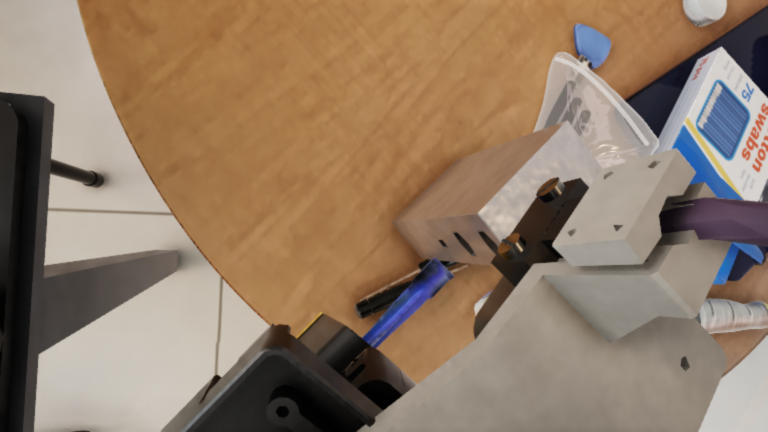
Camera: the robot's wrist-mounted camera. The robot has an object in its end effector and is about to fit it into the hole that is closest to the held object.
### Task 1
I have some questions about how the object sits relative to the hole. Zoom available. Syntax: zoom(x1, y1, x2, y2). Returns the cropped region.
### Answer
zoom(380, 210, 510, 340)
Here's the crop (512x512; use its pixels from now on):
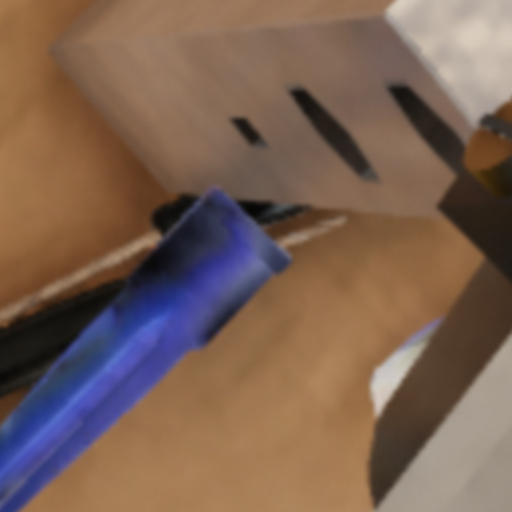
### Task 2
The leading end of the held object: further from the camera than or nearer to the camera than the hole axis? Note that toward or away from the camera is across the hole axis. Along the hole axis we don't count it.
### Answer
nearer
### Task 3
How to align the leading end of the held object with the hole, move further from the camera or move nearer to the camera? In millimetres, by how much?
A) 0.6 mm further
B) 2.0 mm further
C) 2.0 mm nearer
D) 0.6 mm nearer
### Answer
B
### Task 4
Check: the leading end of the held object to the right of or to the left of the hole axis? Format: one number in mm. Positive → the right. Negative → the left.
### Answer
0.3
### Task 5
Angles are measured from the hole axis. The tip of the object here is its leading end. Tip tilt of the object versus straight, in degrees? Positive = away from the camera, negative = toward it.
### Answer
-16.8°
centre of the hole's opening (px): (334, 134)
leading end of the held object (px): (254, 221)
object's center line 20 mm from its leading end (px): (121, 358)
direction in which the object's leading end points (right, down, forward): [0.70, -0.72, -0.02]
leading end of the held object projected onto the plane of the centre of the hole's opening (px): (340, 131)
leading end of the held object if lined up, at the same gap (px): (248, 223)
